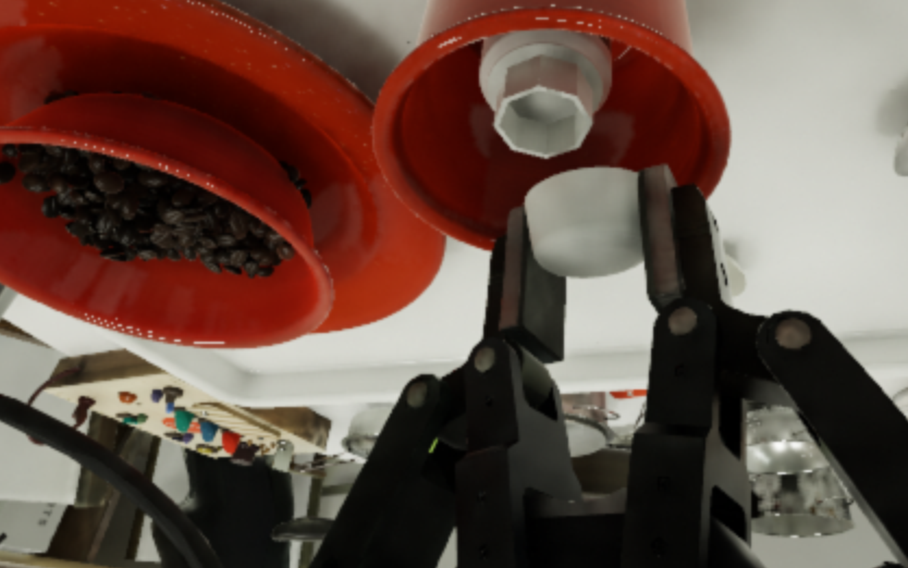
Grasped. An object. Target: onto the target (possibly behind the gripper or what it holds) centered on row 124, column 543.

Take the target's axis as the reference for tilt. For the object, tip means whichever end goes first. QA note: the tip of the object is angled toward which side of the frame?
Left
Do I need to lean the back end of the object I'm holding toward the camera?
Yes.
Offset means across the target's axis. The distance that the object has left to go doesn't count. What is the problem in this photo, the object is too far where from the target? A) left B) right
B
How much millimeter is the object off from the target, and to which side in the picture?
12.0 mm to the right
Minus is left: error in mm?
12.0 mm
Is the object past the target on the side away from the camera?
Yes
